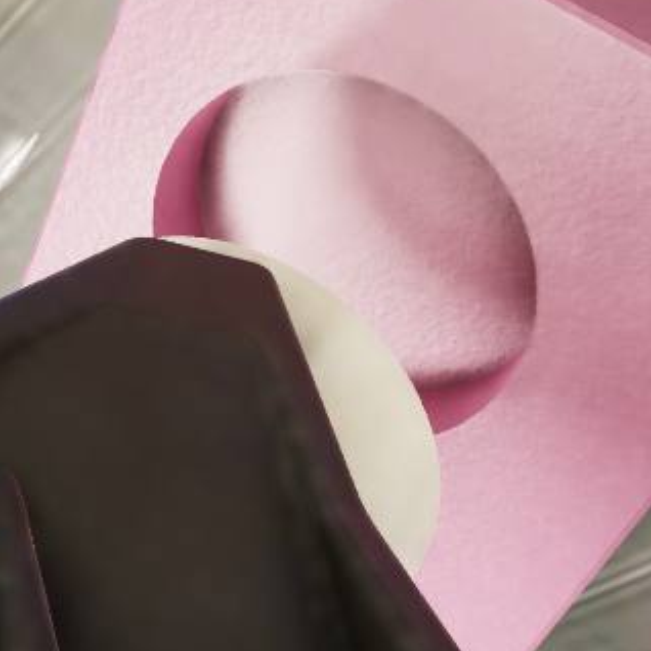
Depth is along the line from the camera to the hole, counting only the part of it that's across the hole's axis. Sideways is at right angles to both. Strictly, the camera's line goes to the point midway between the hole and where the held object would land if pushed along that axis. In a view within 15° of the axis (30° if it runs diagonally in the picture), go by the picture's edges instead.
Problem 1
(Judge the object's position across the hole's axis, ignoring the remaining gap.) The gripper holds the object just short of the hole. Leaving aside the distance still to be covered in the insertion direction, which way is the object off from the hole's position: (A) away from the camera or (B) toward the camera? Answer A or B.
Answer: A

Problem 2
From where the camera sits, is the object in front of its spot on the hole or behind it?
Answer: behind

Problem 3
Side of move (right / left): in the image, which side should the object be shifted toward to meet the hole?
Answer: Left

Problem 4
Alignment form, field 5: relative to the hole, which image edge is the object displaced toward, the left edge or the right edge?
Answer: Right edge
